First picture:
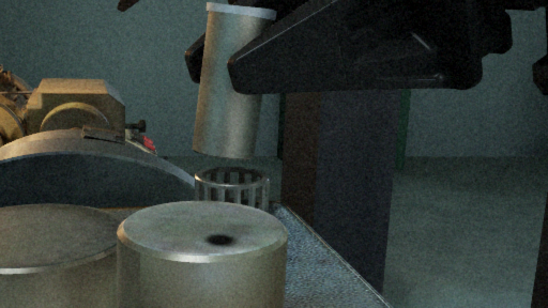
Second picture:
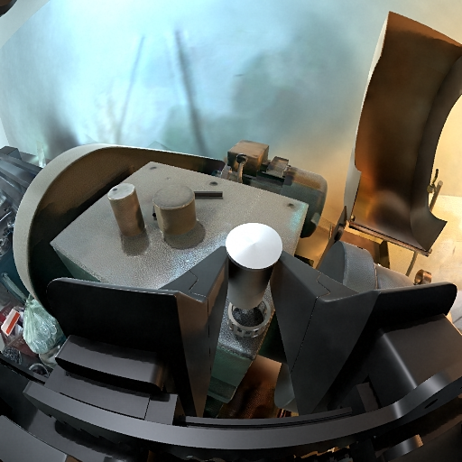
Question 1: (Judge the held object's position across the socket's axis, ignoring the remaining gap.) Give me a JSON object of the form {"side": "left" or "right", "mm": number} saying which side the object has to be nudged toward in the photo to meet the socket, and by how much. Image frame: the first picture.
{"side": "right", "mm": 3.2}
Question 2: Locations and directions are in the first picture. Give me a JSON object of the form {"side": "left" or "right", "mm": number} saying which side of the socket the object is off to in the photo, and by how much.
{"side": "left", "mm": 3.2}
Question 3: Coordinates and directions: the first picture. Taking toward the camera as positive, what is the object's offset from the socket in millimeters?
6.3 mm
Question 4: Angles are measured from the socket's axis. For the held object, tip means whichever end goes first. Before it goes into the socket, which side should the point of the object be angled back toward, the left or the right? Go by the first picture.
It should be angled back toward the right.
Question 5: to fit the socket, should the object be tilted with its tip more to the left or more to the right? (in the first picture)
right
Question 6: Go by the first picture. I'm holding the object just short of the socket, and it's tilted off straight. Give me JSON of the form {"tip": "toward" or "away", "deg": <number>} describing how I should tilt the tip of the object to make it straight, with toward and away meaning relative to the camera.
{"tip": "away", "deg": 3}
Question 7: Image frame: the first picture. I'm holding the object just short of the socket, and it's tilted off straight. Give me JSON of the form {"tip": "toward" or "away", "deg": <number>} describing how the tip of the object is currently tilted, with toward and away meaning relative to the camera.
{"tip": "toward", "deg": 3}
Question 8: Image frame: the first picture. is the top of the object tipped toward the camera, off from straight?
no
